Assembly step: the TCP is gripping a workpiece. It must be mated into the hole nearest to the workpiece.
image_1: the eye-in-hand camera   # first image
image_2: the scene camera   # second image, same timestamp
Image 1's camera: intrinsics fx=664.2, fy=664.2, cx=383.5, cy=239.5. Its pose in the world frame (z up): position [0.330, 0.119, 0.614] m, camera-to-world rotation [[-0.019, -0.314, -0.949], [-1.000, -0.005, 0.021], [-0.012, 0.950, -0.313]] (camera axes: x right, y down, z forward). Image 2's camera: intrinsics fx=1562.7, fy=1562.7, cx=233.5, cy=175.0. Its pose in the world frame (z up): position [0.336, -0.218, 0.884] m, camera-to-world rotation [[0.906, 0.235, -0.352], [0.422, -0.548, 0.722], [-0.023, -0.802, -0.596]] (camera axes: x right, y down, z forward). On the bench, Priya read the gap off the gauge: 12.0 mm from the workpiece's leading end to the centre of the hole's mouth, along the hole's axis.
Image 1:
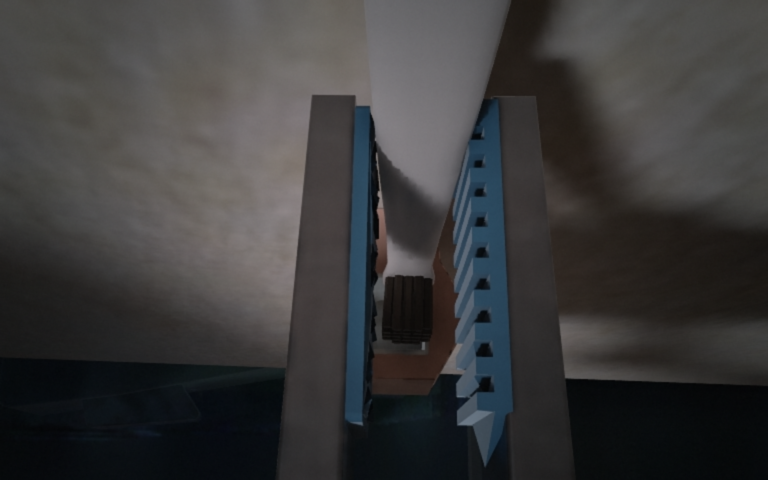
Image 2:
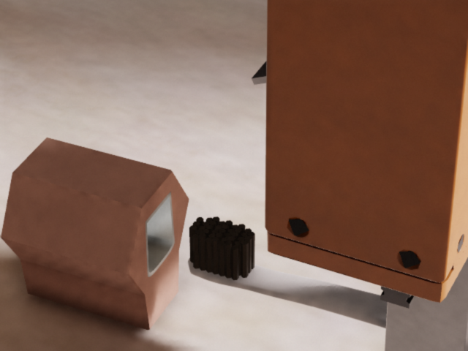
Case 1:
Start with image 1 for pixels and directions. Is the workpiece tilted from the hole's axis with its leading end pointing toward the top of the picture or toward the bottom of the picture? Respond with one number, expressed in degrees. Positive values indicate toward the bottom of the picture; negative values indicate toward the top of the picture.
0.5
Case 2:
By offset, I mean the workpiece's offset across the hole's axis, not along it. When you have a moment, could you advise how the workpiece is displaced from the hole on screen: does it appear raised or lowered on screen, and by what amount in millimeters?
Lowered, 2.9 mm
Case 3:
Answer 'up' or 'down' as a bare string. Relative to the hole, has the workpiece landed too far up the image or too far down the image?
down
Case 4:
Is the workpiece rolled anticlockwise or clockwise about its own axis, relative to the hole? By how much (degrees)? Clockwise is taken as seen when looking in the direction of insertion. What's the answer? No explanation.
1.5° clockwise
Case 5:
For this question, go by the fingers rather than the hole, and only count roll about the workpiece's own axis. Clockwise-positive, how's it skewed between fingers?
+1.8°
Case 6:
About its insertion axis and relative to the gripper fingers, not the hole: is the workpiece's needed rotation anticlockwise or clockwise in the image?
anticlockwise
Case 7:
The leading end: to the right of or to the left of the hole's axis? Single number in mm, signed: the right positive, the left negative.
2.5
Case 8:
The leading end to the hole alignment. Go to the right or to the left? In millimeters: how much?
2.5 mm left
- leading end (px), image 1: (406, 314)
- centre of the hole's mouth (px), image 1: (397, 312)
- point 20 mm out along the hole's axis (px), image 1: (397, 296)
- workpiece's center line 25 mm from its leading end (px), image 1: (409, 290)
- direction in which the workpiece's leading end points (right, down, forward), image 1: [0.01, 0.32, 0.95]
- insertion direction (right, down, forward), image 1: [0.02, 0.31, 0.95]
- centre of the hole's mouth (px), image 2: (159, 235)
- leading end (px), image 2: (190, 242)
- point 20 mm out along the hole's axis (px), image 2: (217, 251)
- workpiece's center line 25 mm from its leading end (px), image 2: (263, 263)
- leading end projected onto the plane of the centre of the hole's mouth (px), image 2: (155, 232)
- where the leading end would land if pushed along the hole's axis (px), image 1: (406, 322)
